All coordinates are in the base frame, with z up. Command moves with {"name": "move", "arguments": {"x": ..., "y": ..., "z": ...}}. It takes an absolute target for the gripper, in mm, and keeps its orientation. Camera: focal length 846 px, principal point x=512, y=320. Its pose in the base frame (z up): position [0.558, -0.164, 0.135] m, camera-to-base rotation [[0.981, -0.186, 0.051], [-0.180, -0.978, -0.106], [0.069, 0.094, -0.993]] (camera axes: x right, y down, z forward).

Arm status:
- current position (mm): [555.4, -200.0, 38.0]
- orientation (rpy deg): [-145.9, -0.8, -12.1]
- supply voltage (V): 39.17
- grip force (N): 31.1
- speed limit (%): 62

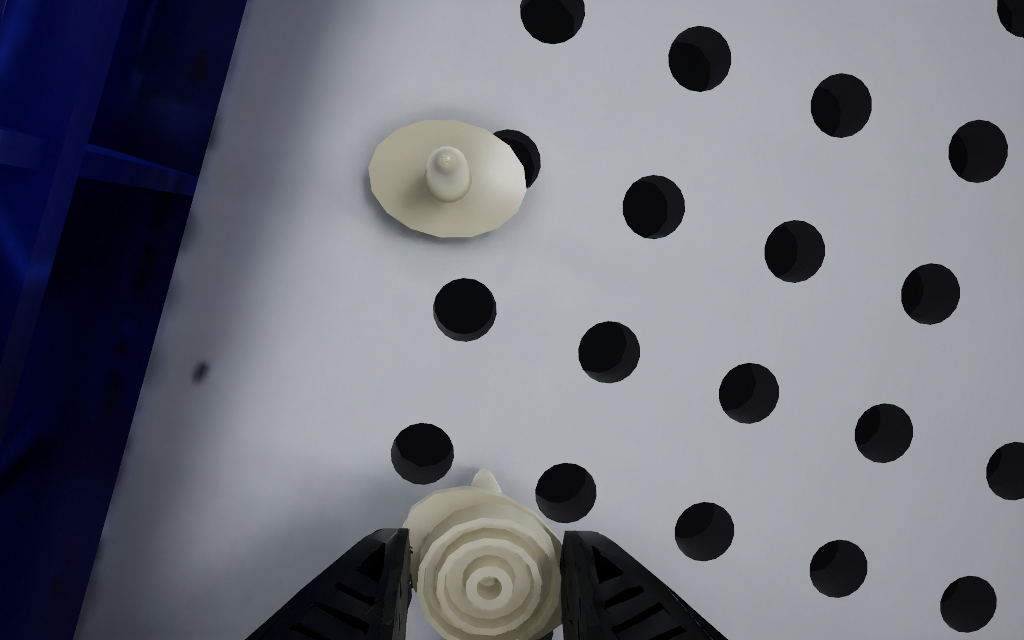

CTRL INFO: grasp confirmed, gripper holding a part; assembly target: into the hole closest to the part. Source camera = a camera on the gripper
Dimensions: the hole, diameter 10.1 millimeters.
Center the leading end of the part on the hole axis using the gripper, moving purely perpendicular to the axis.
{"name": "move", "arguments": {"x": 546.1, "y": -196.3, "z": 38.0}}
